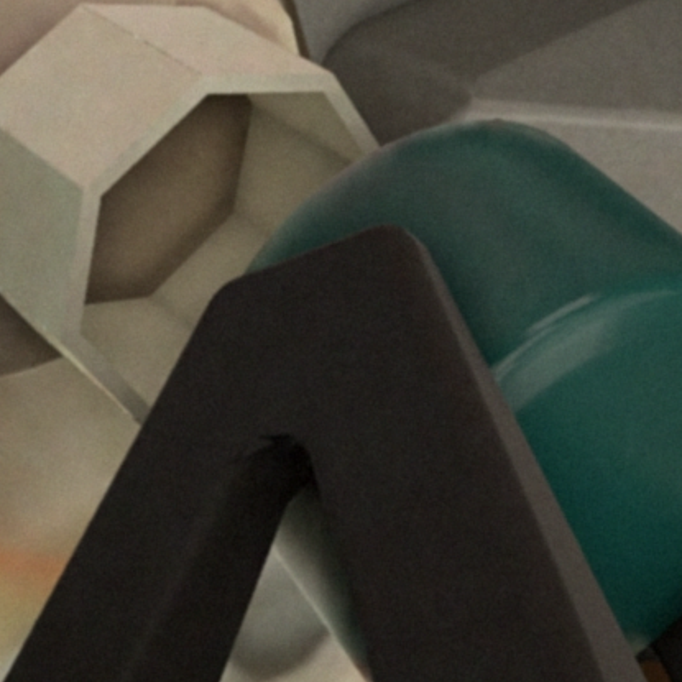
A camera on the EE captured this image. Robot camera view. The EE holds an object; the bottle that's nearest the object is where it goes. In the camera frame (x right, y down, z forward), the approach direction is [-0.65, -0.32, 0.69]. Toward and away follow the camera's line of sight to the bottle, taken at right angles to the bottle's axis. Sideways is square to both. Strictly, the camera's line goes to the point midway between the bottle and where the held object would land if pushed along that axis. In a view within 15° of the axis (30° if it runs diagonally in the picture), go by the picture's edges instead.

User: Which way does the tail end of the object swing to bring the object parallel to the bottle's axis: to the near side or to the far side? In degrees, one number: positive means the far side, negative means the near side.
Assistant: 1
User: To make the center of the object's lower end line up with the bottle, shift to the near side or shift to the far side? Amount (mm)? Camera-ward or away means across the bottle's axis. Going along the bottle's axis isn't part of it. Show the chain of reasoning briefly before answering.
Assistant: Leading end at [420, 332], bottle at [238, 250]
Gap along the axis ≈ 12.1 mm
Pushed straight on, it lands at [325, 269]
Its miss has a component of 82.9 px to the far side
Scale that way ≈ 9.34 px/mm
Offset = 82.9 / 9.34 = 8.9 mm
Answer: 8.9 mm to the near side
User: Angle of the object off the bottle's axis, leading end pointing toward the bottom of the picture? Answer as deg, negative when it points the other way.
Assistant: -9
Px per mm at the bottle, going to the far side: 9.8
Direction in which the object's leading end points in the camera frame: [-0.54, -0.44, 0.72]
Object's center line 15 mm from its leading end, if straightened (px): [559, 425]
